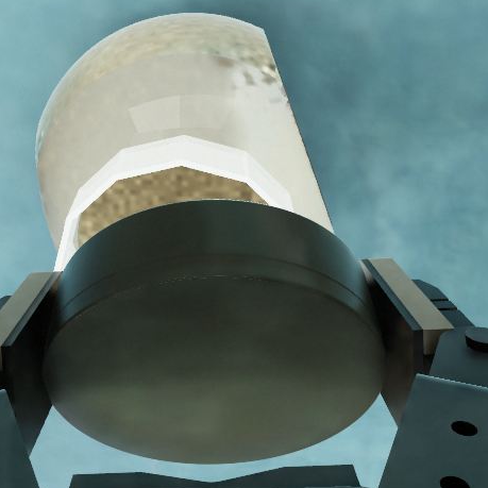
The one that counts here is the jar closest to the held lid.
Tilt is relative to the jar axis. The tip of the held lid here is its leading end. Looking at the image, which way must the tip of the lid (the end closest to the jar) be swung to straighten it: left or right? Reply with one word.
right
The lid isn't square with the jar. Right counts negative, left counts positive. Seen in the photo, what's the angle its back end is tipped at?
-2°
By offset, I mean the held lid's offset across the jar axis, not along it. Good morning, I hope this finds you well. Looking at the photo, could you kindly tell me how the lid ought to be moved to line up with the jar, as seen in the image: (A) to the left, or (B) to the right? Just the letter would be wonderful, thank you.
A
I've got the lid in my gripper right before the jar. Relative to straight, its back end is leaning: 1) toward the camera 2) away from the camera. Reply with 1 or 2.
2
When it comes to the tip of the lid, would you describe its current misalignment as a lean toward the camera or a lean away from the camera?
Toward
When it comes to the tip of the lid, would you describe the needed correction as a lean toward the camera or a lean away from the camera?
Away
